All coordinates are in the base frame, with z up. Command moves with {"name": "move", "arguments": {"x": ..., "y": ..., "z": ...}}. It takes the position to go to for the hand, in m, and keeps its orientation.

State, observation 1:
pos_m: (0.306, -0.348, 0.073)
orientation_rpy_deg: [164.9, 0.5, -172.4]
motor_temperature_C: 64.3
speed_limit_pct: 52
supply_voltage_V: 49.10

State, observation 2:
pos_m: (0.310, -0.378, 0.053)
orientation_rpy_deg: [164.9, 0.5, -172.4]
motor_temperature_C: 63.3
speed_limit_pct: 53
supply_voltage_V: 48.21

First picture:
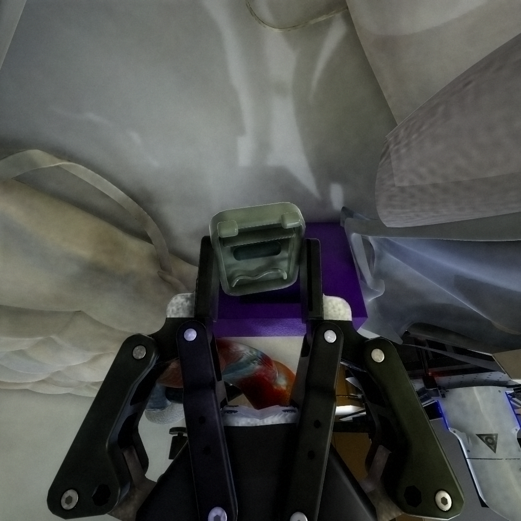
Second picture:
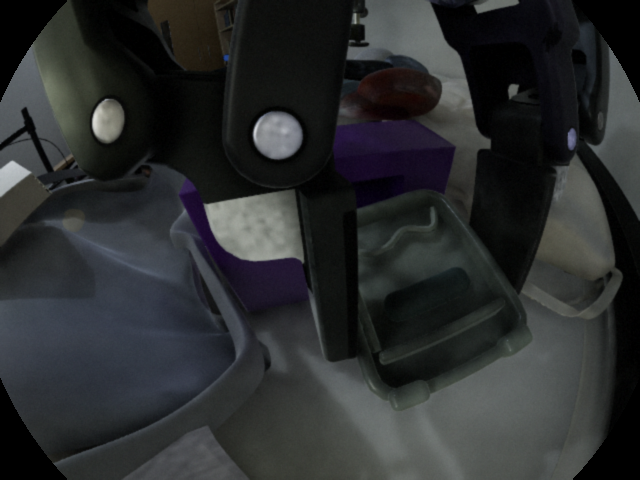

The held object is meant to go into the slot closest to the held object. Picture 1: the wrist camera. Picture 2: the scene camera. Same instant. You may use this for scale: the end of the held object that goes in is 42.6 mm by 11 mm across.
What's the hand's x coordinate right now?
0.310

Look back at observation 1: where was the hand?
(0.306, -0.348, 0.073)

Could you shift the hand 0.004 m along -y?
{"name": "move", "arguments": {"x": 0.310, "y": -0.382, "z": 0.053}}
